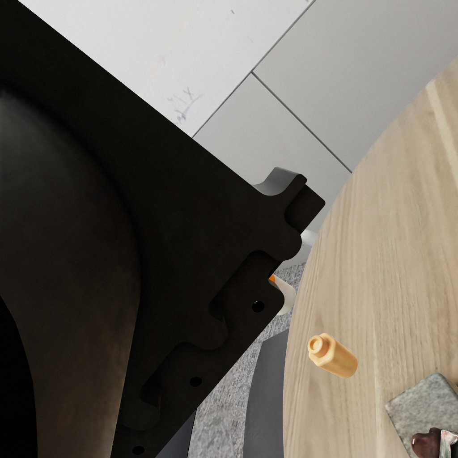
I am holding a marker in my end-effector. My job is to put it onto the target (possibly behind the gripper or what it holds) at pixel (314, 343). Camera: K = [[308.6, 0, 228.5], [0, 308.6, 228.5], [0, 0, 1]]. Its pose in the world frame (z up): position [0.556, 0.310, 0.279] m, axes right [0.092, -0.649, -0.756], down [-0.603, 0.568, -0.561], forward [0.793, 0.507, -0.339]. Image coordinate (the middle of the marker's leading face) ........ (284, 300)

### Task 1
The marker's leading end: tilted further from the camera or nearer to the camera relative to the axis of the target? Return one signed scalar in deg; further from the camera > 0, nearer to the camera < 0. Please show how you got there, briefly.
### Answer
If it were straight, the marker would be seen about 55° from end-on
It's seen about 51° from end-on
Its tail end leans 55 - 51 = 4° nearer to the camera, so its leading end points further from the camera
=> 4
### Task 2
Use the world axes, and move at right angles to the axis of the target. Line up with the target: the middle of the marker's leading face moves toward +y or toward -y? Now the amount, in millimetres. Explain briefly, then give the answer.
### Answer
Move toward the bottom of the picture ≈ 10.6 mm, along [-0.64, 0.77, 0.00]
Move further from the camera ≈ -4.1 mm, along [0.77, 0.64, 0.00]
y: 10.6 × 0.77 + -4.1 × 0.64 = 5.5 mm
=> +y, 5.5 mm
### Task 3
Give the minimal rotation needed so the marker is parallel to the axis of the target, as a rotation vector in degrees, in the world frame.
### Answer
[0, 4, 0]
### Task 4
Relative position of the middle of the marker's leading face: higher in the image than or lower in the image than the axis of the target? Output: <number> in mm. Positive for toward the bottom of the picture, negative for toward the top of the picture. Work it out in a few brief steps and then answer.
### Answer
Leading end at (284, 300), target at (314, 343)
Gap along the axis ≈ 29.9 mm
Pushed straight on, it lands at (319, 325)
Its miss has a component of 18.6 px toward the top of the picture
Scale that way ≈ 1.75 px/mm
Offset = 18.6 / 1.75 = 10.6 mm
=> -10.6
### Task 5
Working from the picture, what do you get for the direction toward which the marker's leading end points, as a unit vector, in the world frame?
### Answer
[0.07, 0.01, -1.00]
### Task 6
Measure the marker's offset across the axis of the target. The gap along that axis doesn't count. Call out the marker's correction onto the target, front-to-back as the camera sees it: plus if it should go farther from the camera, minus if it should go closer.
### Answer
-4.1 mm
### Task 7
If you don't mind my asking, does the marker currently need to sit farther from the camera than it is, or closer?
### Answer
closer
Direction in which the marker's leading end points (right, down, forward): [0.75, 0.52, 0.40]
